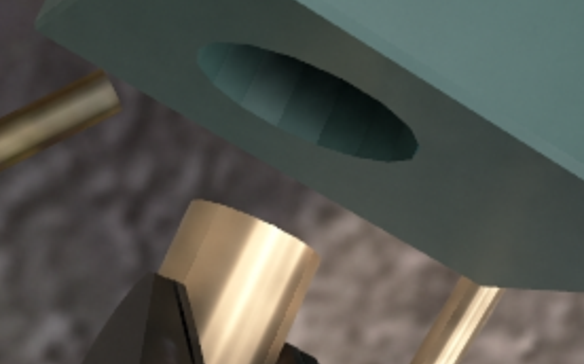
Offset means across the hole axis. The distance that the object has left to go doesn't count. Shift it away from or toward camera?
Toward
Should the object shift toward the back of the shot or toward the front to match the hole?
Toward the front
